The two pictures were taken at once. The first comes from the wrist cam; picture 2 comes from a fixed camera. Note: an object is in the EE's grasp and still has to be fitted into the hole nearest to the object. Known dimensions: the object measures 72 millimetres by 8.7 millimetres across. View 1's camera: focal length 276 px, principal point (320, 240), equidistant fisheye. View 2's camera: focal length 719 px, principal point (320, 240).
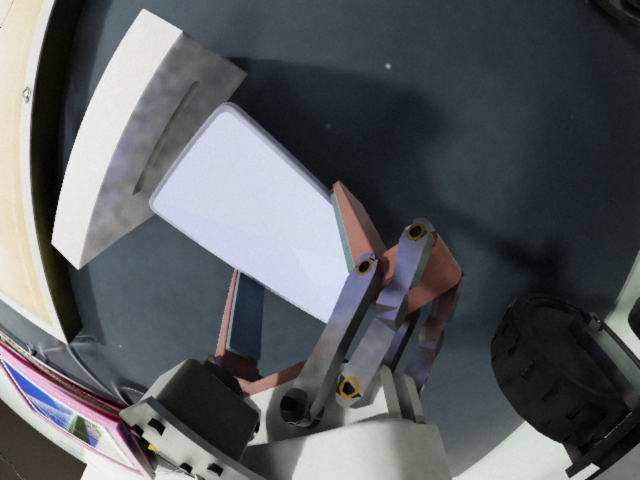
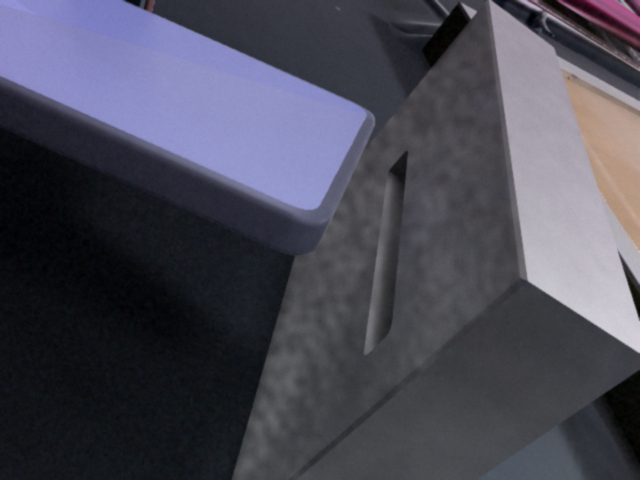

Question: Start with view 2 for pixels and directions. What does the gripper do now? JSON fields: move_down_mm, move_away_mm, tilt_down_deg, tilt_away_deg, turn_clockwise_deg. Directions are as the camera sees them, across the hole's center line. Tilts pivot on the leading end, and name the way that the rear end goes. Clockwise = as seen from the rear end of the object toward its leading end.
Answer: {"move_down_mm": 7.0, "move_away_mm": 9.1, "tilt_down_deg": -8, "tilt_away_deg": -13, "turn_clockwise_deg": 7}
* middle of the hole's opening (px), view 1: (162, 140)
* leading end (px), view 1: (180, 154)
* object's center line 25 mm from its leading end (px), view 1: (218, 185)
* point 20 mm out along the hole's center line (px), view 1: (188, 161)
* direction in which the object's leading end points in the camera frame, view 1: [-0.66, -0.55, -0.51]
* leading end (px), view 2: (351, 175)
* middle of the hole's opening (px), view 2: (389, 236)
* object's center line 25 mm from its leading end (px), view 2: (246, 128)
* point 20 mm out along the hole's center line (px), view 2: (318, 192)
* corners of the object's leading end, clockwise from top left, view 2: (379, 114), (366, 143), (311, 263), (328, 224)
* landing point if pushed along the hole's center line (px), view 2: (416, 217)
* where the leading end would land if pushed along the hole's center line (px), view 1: (155, 135)
